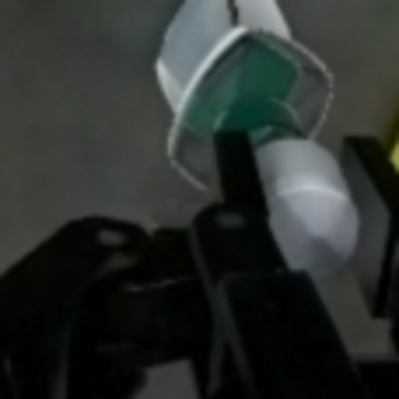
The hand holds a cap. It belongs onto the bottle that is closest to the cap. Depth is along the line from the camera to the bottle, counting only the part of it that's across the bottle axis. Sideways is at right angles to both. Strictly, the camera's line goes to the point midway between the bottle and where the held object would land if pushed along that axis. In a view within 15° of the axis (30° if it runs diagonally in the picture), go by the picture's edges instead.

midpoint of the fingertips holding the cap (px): (287, 185)
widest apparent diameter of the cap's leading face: 110 px
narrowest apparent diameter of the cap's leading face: 92 px
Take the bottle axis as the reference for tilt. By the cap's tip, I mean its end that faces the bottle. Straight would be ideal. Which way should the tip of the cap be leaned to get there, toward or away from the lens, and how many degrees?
Away from the lens, 7°
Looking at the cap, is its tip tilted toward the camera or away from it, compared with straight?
toward
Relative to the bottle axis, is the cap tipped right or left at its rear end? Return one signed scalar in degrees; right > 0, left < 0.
-3
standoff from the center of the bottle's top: 7 mm
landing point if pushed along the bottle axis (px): (282, 173)
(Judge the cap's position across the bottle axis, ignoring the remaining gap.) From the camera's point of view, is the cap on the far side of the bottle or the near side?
The far side
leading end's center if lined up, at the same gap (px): (275, 179)
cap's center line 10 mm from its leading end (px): (296, 213)
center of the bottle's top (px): (269, 166)
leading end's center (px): (287, 186)
